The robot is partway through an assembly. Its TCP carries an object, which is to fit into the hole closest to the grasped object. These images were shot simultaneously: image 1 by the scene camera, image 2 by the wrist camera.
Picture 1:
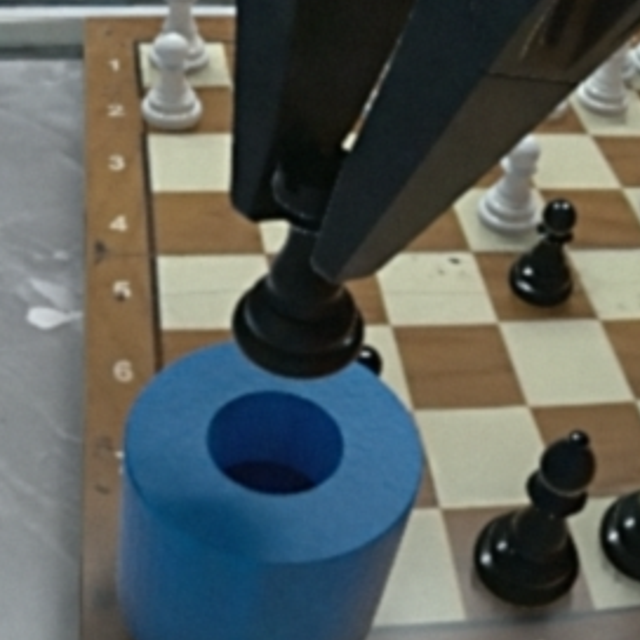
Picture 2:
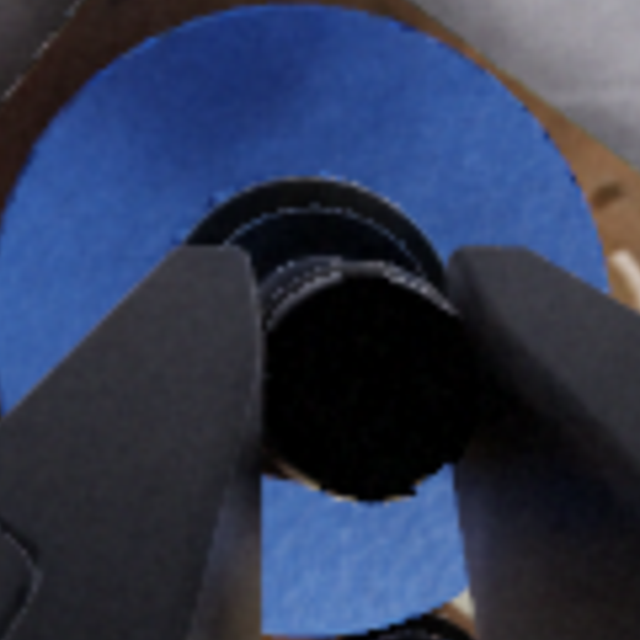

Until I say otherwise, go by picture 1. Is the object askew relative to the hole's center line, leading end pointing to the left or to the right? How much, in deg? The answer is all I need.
0 deg
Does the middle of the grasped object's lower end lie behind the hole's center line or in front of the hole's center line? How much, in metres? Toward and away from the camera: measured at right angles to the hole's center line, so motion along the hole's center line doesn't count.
0.0030 m in front
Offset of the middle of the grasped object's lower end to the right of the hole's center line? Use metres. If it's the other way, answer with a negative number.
0.0006
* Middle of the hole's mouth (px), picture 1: (275, 441)
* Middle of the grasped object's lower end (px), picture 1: (296, 336)
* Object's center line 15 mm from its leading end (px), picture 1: (310, 250)
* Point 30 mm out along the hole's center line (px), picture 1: (299, 292)
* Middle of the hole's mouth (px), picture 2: (297, 315)
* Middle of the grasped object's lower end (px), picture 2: (304, 325)
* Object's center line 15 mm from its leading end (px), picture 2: (334, 355)
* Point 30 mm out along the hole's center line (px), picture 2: (354, 368)
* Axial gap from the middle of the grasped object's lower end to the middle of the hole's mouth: 0.0247 m
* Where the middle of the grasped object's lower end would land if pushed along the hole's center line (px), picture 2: (266, 289)
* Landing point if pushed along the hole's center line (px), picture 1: (276, 455)
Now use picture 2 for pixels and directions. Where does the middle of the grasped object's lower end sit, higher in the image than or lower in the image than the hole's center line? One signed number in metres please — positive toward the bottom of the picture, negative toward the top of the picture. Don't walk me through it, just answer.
-0.0019
